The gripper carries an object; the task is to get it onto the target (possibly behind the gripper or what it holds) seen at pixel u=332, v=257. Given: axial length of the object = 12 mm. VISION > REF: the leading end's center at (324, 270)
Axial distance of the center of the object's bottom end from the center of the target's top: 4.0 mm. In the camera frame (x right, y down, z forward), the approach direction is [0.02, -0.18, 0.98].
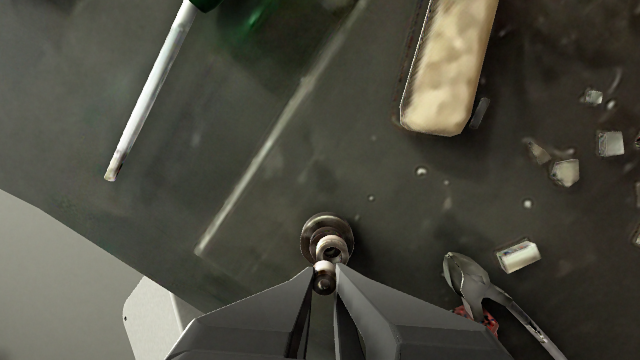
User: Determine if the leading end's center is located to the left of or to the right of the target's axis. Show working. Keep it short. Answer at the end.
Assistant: Leading end at (324, 270), target at (332, 257)
Gap along the axis ≈ 4.0 mm
Pushed straight on, it lands at (324, 266)
Its miss has a component of 8.6 px to the left
Scale that way ≈ 2.06 px/mm
Offset = 8.6 / 2.06 = 4.2 mm
Answer: Left
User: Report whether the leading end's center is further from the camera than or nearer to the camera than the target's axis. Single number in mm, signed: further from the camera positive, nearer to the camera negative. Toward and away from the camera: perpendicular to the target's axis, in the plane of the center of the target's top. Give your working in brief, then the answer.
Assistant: Leading end at (324, 270), target at (332, 257)
Gap along the axis ≈ 4.0 mm
Pushed straight on, it lands at (324, 266)
Its miss has a component of 8.7 px further from the camera
Scale that way ≈ 1.9 px/mm
Offset = 8.7 / 1.9 = 4.6 mm
Answer: 4.6
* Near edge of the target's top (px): (332, 241)
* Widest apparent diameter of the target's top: 33 px
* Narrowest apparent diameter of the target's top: 30 px
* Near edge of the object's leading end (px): (323, 259)
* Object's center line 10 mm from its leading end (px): (324, 283)
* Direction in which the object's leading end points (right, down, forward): [0.02, -0.21, 0.98]
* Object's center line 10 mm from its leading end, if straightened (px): (324, 282)
